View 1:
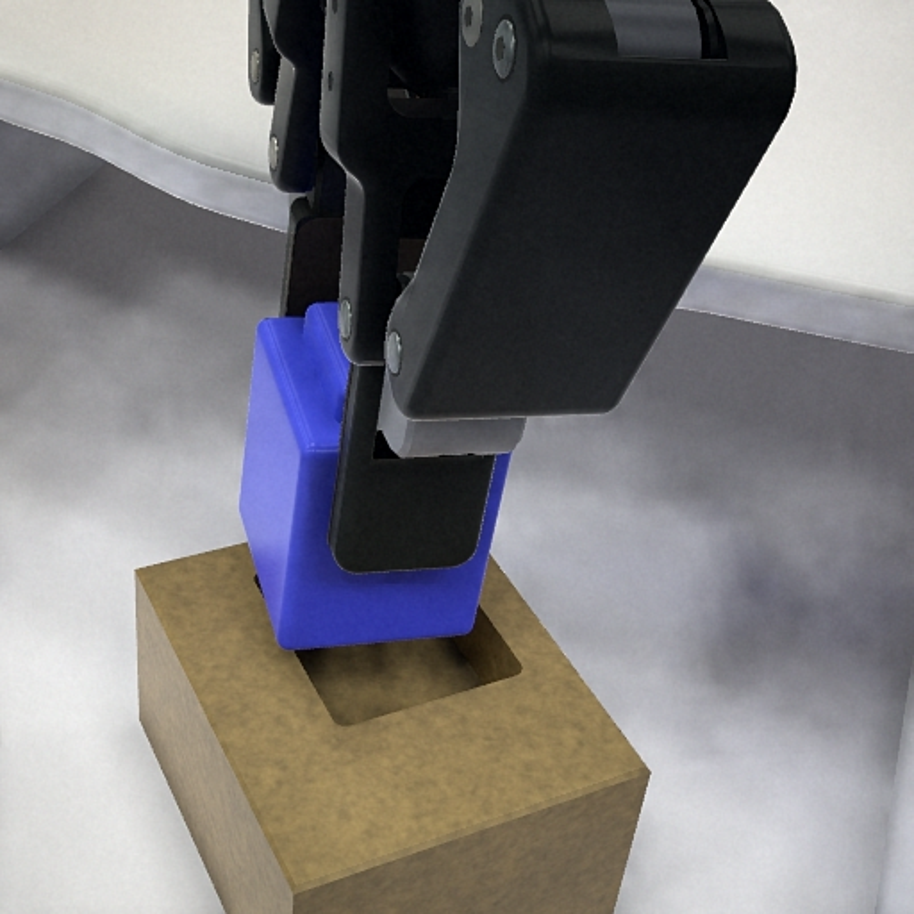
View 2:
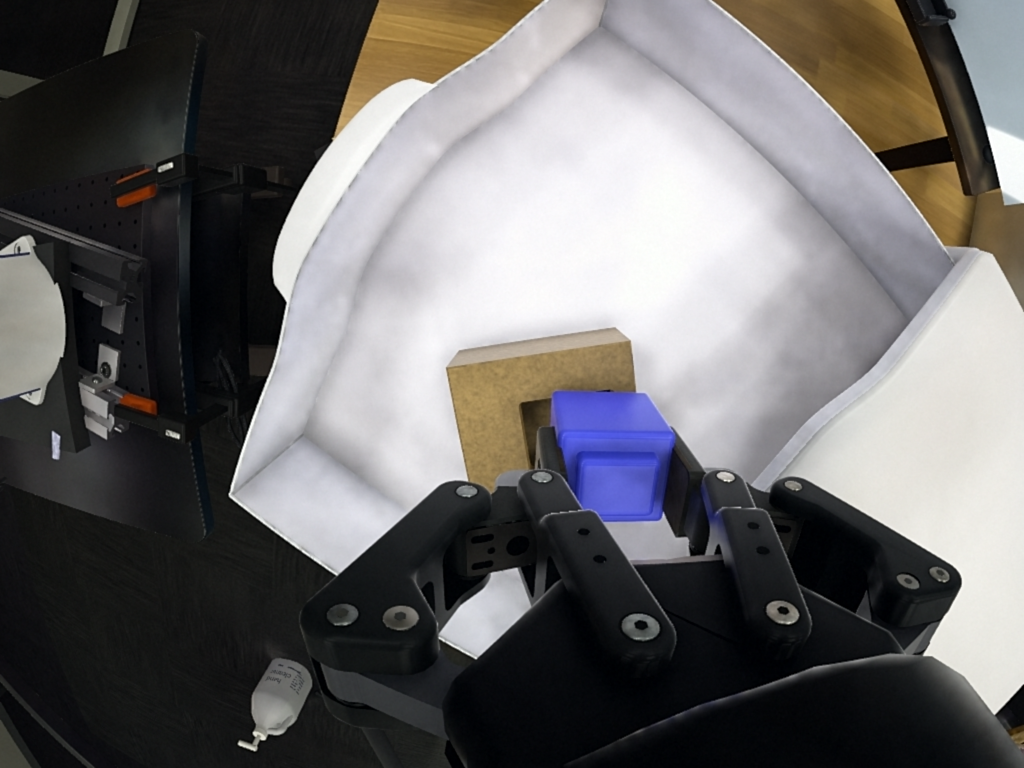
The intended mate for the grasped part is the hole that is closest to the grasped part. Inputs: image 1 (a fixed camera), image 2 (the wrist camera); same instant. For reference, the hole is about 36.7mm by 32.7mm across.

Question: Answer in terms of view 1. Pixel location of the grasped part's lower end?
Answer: (351, 572)

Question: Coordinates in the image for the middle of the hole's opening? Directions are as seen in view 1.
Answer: (385, 622)

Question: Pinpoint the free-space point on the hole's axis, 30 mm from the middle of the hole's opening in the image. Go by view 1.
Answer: (400, 479)

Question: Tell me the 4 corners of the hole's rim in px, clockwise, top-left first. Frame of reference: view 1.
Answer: (250, 574), (426, 529), (527, 672), (337, 729)

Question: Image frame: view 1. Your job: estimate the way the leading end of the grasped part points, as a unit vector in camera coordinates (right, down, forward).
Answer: [-0.16, 0.80, 0.58]

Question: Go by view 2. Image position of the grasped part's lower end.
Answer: (597, 430)

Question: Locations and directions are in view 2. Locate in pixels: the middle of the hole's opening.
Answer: (571, 436)

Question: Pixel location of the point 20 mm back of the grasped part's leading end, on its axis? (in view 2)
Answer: (605, 453)

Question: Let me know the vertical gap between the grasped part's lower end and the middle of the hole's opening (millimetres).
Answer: 3.1

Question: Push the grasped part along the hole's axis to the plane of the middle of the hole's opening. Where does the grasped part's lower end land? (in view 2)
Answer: (596, 427)

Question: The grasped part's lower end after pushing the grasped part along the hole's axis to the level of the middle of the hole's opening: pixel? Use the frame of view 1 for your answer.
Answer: (350, 586)

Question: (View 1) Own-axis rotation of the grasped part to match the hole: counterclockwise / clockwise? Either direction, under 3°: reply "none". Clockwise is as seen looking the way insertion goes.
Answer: counterclockwise

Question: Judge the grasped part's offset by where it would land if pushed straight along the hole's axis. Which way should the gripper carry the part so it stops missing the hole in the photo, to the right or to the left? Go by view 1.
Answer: It should carry it to the right.

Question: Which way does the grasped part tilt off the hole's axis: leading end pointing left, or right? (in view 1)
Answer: left

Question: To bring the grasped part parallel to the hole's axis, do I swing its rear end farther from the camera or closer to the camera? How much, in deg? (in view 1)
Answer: 2° closer

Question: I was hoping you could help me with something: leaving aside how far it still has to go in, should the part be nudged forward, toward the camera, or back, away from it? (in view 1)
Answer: forward

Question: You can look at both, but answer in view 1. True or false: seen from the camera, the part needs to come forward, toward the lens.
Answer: True

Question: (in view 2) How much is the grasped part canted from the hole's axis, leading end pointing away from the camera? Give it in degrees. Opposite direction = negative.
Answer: -4

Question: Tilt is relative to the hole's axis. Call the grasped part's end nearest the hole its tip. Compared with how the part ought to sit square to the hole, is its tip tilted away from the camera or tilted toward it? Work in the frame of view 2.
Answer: Toward it

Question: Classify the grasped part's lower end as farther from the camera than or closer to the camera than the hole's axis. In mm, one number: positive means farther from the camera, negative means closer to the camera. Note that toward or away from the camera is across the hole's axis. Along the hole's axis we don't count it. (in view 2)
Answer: -0.5
